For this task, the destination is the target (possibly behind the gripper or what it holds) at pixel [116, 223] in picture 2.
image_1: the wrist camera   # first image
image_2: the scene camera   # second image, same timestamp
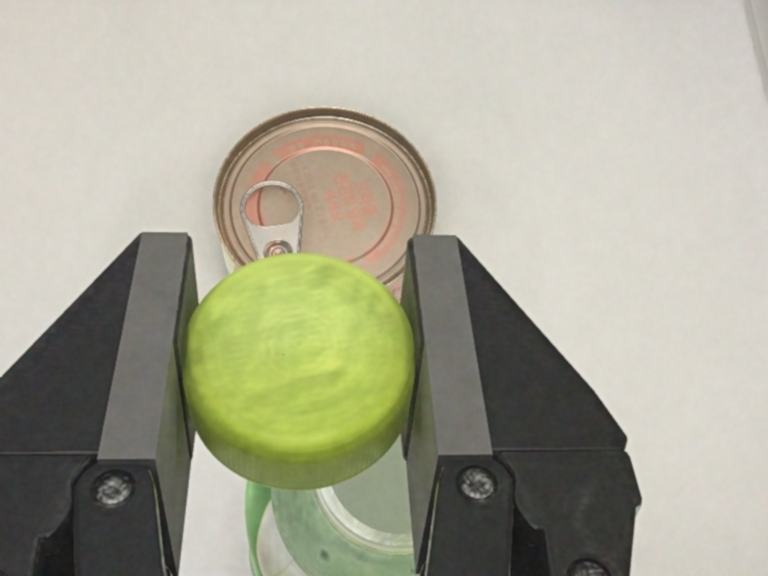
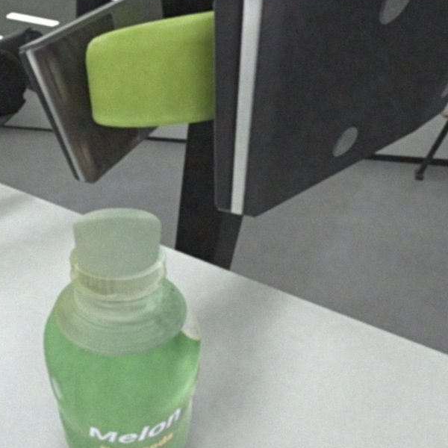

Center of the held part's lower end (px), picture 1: (300, 383)
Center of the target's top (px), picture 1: (404, 445)
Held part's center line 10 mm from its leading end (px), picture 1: (299, 350)
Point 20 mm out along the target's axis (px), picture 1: (416, 412)
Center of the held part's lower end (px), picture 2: (172, 107)
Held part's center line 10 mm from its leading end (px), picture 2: (173, 39)
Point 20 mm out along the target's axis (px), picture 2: (114, 150)
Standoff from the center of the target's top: 29 mm
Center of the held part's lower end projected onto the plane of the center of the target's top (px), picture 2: (161, 242)
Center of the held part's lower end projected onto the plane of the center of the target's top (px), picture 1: (304, 437)
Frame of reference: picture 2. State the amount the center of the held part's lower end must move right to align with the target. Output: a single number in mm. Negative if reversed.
-12
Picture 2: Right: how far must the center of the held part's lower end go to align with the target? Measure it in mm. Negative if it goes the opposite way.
-12
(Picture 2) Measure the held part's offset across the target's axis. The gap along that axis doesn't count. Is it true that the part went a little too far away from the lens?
No
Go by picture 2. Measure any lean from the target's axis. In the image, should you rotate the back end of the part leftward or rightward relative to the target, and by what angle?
Rightward, 4.8°
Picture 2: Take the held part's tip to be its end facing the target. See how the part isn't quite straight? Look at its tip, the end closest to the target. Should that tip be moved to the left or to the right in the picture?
Left
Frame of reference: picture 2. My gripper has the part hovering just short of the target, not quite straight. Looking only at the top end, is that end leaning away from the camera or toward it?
Toward the camera.
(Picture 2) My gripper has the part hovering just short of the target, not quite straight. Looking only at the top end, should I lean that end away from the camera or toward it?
Away from the camera.
